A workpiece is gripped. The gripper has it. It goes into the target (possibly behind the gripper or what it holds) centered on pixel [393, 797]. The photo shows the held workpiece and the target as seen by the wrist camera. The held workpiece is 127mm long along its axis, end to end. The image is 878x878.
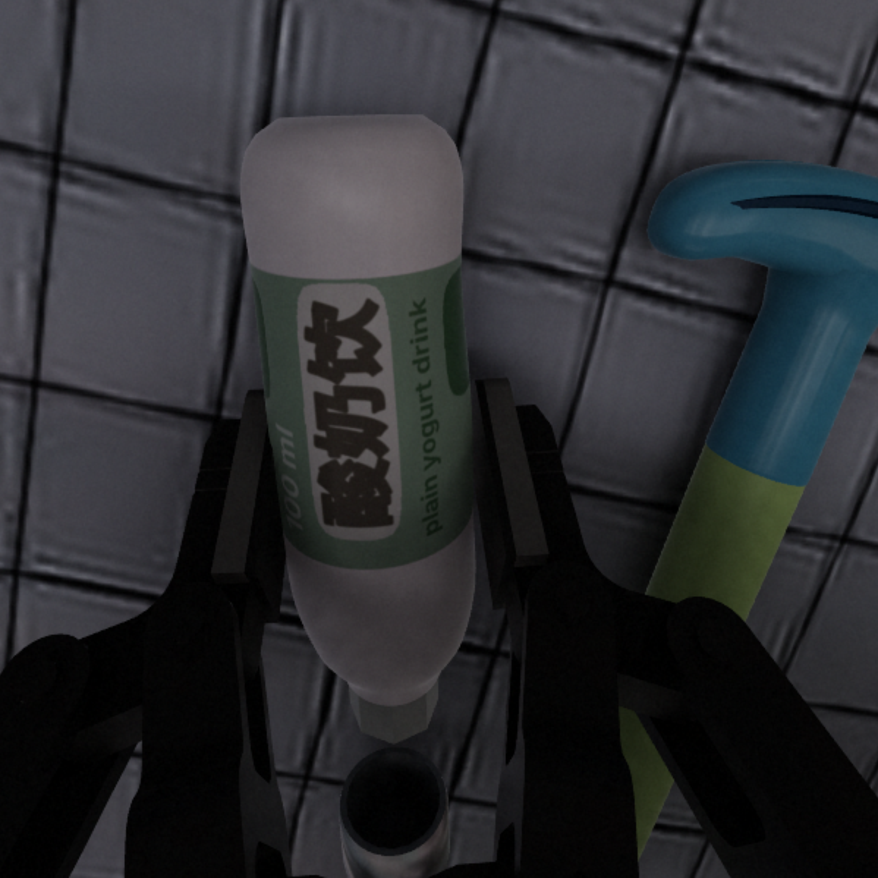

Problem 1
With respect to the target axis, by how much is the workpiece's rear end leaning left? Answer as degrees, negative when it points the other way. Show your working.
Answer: Leading end at (394, 700)
50 mm back along its center line: (381, 516)
If it were straight, that would be at (377, 503)
The difference has a component of 2.6 px right
At about 4.88 px/mm, that's 2.6 / 4.88 = 0.5 mm
Its rear end leans asin(0.5 / 50) = 1° that way, so its leading end points left
So: -1
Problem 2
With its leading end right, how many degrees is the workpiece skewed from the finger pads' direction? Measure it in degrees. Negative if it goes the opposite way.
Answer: 1
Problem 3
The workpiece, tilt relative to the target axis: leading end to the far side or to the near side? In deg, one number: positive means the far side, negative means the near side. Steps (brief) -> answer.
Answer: Leading end at (394, 700)
50 mm back along its center line: (381, 516)
If it were straight, that would be at (377, 503)
The difference has a component of 12.3 px to the near side
At about 2.64 px/mm, that's 12.3 / 2.64 = 4.7 mm
Its rear end leans asin(4.7 / 50) = 5° that way, so its leading end points to the far side
So: 5
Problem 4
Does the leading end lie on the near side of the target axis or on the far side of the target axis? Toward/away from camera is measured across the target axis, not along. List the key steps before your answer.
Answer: Leading end at (394, 700), target at (393, 797)
Gap along the axis ≈ 22.3 mm
Pushed straight in, it lands at (401, 777)
Its miss has a component of 18.2 px to the far side
Scale that way ≈ 4.26 px/mm
Offset = 18.2 / 4.26 = 4.3 mm
So: Far side
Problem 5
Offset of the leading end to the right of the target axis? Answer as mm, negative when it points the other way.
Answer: 2.2
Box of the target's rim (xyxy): [346, 753, 439, 849]
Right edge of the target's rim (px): (439, 789)
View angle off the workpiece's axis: 39 degrees
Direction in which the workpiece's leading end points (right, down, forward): [0.04, 0.95, 0.32]
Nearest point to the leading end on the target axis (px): (386, 718)
